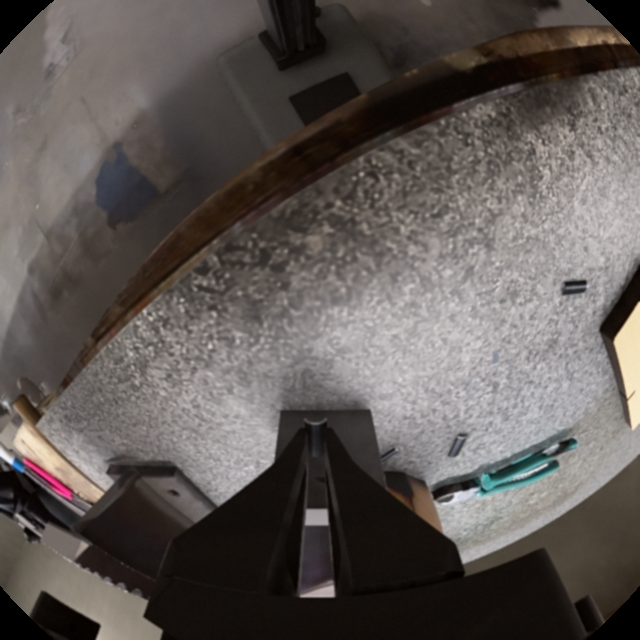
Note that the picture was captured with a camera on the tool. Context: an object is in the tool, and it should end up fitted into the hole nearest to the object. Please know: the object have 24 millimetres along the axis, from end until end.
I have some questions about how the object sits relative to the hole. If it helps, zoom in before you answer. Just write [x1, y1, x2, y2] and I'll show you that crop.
[260, 390, 370, 500]
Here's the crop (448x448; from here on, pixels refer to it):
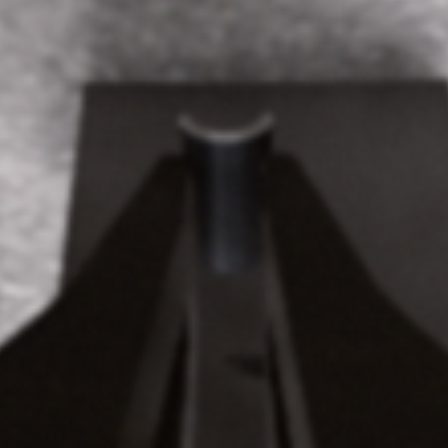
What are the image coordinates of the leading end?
(231, 263)
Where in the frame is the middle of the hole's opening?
(266, 367)
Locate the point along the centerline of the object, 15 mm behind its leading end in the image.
(228, 182)
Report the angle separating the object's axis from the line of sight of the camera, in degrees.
32
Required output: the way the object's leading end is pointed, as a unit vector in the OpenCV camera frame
[0.01, 0.86, 0.51]
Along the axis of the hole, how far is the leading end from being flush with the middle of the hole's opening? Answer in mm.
18.2 mm
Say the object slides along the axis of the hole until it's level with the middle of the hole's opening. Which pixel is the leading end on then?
(230, 352)
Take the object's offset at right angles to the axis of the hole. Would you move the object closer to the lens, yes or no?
Yes
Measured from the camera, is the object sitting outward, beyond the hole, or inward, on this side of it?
Outward
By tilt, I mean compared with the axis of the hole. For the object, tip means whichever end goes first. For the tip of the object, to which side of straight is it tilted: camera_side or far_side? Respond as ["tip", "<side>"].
["tip", "far_side"]
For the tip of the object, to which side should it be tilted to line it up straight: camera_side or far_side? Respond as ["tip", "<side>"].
["tip", "camera_side"]
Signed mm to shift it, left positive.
-4.1 mm
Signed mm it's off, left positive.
4.1 mm
